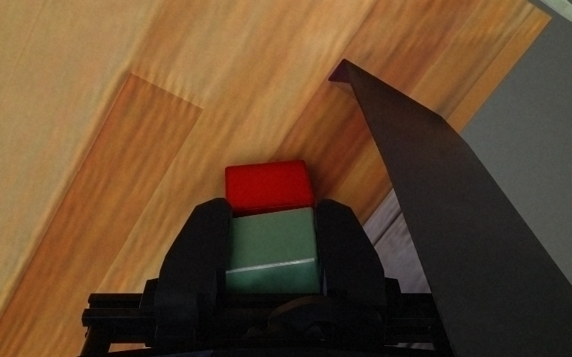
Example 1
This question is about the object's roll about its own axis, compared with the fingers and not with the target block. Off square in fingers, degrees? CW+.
-9.5°

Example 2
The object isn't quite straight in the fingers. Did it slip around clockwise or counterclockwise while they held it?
It slipped around counterclockwise, 9.5 degrees.

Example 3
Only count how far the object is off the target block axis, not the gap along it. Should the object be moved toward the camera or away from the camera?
away from the camera

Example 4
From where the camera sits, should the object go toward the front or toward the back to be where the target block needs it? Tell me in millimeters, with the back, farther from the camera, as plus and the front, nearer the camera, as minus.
+4 mm

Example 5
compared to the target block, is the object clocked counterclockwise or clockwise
counterclockwise

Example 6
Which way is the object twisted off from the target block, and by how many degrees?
Counterclockwise, 6.1°

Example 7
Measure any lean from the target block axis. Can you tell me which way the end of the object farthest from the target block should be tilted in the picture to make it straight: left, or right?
Right

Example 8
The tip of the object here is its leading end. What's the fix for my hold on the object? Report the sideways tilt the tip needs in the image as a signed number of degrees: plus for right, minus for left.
-4.4°

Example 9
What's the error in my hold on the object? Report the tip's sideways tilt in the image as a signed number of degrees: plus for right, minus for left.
4.4°

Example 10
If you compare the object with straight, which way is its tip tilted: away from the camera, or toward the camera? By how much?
Away from the camera, 2.8 degrees
